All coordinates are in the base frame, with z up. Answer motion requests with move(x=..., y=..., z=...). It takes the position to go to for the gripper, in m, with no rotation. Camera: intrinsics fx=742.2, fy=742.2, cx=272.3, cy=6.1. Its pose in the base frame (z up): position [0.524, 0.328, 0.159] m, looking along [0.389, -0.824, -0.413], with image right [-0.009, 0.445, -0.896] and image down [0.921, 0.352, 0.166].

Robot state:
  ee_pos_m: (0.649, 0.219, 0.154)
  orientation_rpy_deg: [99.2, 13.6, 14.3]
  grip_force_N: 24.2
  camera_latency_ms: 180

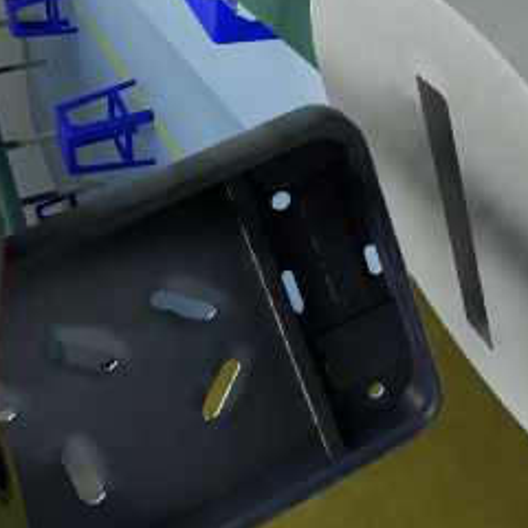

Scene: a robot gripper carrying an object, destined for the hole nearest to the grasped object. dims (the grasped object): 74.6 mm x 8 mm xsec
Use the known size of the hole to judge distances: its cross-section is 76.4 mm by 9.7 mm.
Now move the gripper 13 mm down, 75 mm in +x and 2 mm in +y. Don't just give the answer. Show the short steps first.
Now at (0.649, 0.219, 0.154)
Move by (0.075, 0.002, -0.013)
x: 0.649 + 0.075 = 0.724
y: 0.219 + 0.002 = 0.221
z: 0.154 - 0.013 = 0.141
Answer: move(x=0.724, y=0.221, z=0.141)
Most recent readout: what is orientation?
[99.2, 13.6, 14.3]
